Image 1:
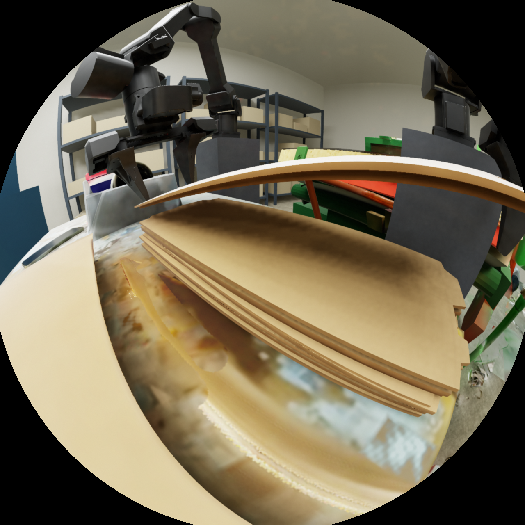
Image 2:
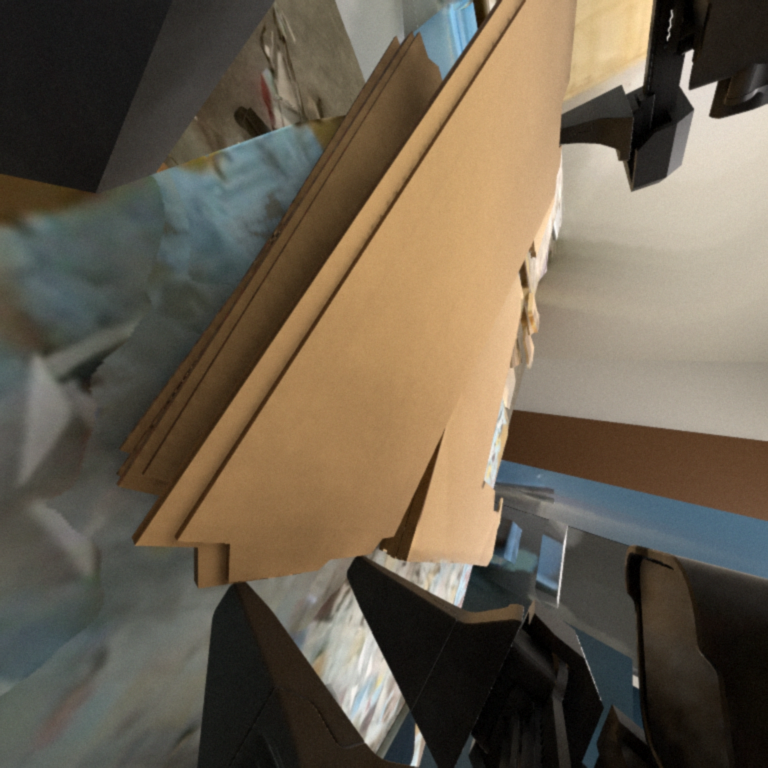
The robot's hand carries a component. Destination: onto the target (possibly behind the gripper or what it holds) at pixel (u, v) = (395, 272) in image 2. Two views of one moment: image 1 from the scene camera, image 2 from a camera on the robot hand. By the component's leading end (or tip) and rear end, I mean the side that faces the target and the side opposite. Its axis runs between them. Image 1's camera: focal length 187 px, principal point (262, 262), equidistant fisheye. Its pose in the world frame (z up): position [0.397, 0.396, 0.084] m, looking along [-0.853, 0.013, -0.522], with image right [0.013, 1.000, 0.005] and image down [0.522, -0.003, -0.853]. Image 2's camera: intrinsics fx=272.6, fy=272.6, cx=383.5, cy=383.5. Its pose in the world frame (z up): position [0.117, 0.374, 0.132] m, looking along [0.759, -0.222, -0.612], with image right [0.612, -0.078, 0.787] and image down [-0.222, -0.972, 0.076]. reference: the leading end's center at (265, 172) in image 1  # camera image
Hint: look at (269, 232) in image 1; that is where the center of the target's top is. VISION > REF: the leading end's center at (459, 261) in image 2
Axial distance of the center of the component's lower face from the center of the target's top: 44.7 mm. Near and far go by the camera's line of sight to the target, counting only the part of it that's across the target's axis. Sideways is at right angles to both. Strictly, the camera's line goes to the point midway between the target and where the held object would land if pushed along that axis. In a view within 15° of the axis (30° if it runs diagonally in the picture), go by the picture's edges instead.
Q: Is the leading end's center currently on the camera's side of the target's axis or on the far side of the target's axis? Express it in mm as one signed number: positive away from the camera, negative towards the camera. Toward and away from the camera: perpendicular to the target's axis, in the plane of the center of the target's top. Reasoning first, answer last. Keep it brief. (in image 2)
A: Image 2: leading end at (459, 261), target at (395, 272)
Image 1: leading end at (265, 172), target at (269, 232)
Let g be the gap along the axis, d the offset away from image 2's camera, and s the offset downward in image 2
s ≈ 1.2 mm
In image 2 it looks 32.0 mm out along the axis: 0.83 g + 0.56 d = 32.0
In image 1 it looks 44.4 mm out along the axis: 0.93 g - 0.37 d - 0.09 s = 44.4
Solving: g = 44.4 mm, d = -8.7 mm
Final answer: -8.7
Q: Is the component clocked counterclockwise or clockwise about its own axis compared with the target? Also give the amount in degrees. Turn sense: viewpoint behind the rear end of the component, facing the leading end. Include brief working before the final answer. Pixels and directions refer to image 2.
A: Across its leading end, its midline runs from (420, 113) to (478, 331)
Matched to the target, that would run from (420, 112) to (477, 332)
So it's rolled about 0°
Final answer: 0°
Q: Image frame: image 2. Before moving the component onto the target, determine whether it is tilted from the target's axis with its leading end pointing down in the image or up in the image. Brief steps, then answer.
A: Leading end at (459, 261)
10 mm back along its center line: (478, 261)
If it were straight, that would be at (479, 256)
The difference has a component of 4.5 px down in the image
At about 2.28 px/mm, that's 4.5 / 2.28 = 2.0 mm
Its rear end leans asin(2.0 / 10) = 12° that way, so its leading end points up in the image
Final answer: up
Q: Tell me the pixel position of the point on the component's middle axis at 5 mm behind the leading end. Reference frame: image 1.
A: (264, 165)
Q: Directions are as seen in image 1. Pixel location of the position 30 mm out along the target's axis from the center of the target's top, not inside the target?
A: (269, 193)
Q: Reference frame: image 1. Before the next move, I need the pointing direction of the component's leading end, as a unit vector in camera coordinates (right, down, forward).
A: [0.20, 0.84, 0.50]
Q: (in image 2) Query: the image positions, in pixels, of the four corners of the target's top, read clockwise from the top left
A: (426, 20), (477, 200), (362, 540), (113, 520)
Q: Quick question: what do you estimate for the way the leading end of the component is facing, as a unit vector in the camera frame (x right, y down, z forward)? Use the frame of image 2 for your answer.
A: [-0.77, -0.28, 0.57]
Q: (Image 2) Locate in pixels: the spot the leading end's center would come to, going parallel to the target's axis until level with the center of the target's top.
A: (387, 276)
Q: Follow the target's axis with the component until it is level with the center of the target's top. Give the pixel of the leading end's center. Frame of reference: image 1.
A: (265, 228)
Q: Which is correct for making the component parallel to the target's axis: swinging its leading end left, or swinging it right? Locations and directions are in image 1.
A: left
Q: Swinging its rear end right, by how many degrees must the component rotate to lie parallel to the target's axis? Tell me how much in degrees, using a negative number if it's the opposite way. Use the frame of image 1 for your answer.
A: 12
